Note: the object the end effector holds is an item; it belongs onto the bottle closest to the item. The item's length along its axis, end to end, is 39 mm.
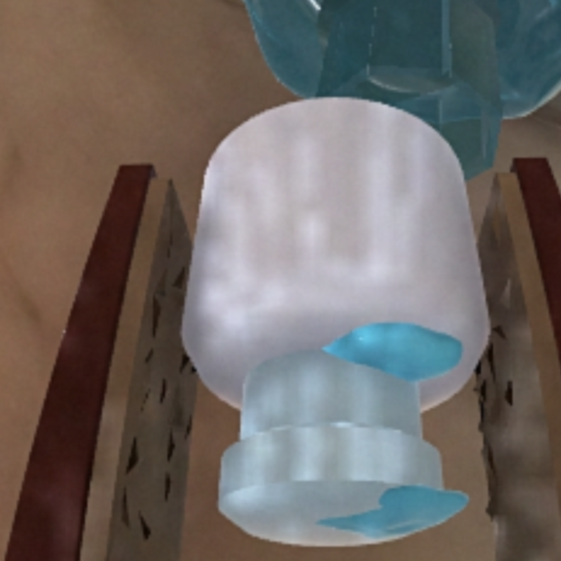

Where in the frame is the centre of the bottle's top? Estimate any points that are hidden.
(407, 137)
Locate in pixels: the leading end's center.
(334, 200)
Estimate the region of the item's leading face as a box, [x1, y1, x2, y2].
[204, 97, 463, 276]
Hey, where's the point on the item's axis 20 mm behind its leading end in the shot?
(335, 348)
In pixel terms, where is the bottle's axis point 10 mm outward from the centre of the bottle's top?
(403, 196)
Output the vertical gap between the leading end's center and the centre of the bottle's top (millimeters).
12
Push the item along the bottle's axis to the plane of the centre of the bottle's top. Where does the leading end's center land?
(345, 128)
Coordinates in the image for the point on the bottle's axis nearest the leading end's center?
(402, 210)
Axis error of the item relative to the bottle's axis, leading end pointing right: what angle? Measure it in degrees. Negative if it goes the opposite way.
-7
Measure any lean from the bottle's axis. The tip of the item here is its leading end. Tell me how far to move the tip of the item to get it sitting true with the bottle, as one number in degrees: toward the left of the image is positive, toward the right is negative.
-7°
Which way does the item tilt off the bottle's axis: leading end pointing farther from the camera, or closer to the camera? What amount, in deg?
5 degrees farther
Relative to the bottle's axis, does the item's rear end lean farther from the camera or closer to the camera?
closer
